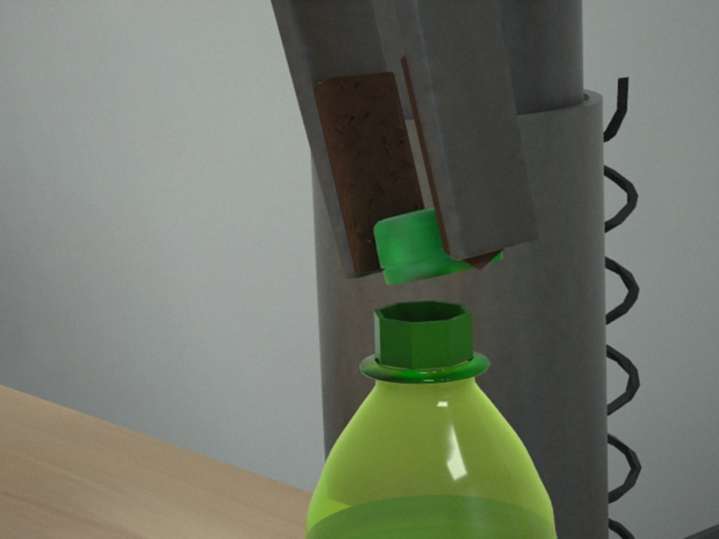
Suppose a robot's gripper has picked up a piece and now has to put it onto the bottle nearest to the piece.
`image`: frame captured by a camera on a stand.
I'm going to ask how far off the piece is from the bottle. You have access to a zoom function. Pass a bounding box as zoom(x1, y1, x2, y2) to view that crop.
zoom(300, 140, 580, 420)
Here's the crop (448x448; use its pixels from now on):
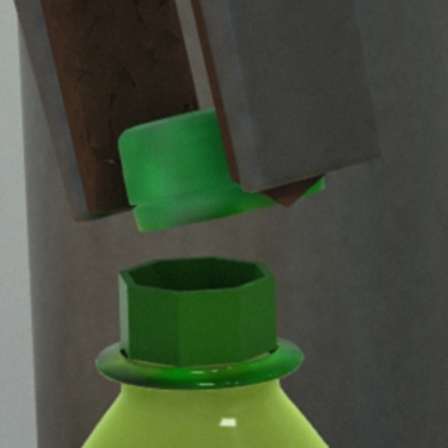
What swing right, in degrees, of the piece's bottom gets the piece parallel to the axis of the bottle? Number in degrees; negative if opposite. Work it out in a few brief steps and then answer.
Bottom at [231, 209]
10 mm back along its center line: [217, 144]
If it were straight, that would be at [229, 144]
The difference has a component of 12.8 px left
At about 6.59 px/mm, that's 12.8 / 6.59 = 1.9 mm
Its rear end leans asin(1.9 / 10) = 11° that way, so its bottom points right
=> -11
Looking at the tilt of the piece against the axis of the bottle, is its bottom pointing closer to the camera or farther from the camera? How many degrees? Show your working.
If it were straight, the piece would be seen about 78° from end-on
It's seen about 87° from end-on
Its rear end leans 87 - 78 = 9° farther from the camera, so its bottom points closer to the camera
=> 9° closer
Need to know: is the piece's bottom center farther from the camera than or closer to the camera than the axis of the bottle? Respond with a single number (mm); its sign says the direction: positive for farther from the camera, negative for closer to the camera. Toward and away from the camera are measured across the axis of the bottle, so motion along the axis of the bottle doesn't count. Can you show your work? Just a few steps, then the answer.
Bottom at [231, 209], bottle at [196, 273]
Gap along the axis ≈ 11.2 mm
Pushed straight on, it lands at [233, 280]
Its miss has a component of 8.0 px closer to the camera
Scale that way ≈ 1.55 px/mm
Offset = 8.0 / 1.55 = 5.2 mm
=> -5.2
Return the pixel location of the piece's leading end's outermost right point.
[325, 187]
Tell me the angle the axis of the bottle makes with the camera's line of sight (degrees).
76
